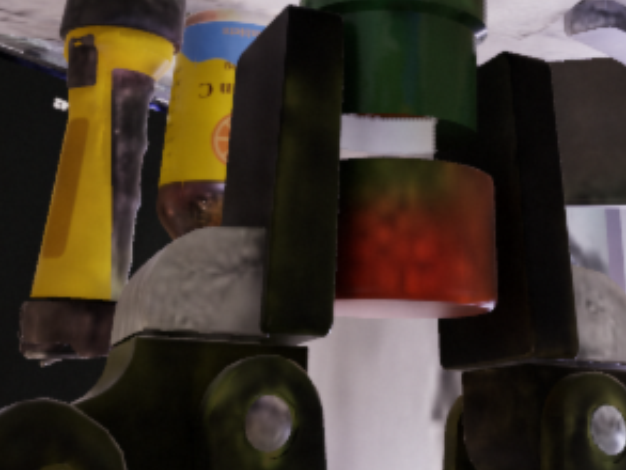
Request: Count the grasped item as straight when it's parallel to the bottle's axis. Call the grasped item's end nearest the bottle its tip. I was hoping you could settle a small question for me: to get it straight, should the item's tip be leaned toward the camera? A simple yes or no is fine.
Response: Yes
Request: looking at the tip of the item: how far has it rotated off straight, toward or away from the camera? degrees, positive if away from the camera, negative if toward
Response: +2.0°
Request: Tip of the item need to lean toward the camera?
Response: Yes
